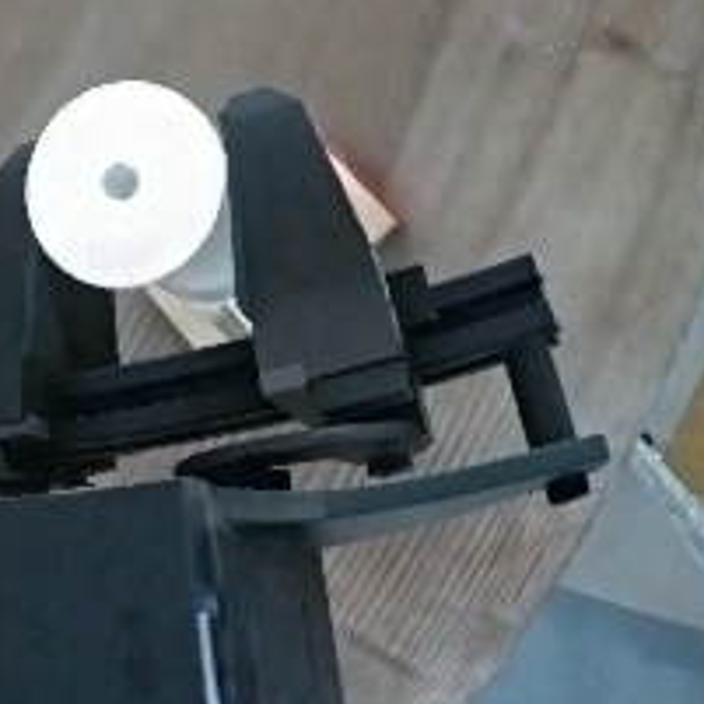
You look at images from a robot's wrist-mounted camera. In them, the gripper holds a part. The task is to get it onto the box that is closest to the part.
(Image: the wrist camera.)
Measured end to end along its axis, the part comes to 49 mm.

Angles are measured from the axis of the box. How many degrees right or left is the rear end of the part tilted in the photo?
3° right.
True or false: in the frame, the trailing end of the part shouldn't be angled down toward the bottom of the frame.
False
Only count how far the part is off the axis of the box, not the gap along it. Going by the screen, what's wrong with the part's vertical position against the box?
It's high
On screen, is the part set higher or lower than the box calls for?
higher
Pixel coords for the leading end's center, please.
[209, 227]
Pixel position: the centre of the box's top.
[256, 244]
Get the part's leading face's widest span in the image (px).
152 px
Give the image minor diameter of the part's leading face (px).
145 px
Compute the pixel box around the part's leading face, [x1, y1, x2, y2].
[137, 153, 285, 303]
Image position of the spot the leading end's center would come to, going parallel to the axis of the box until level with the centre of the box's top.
[296, 230]
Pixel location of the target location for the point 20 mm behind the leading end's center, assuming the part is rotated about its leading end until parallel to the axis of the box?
[174, 226]
